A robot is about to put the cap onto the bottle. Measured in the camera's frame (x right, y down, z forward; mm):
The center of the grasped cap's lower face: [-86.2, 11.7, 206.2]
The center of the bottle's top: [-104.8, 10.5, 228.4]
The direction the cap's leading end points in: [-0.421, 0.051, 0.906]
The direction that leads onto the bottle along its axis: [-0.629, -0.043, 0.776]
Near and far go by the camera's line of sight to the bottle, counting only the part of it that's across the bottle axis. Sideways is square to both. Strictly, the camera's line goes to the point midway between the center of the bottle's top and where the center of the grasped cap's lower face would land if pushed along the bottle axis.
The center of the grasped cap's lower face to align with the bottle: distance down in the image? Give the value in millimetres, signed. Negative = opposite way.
0.2
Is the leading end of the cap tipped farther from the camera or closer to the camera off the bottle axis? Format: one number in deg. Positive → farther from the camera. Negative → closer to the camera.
15
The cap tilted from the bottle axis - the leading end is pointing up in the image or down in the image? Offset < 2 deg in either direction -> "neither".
neither
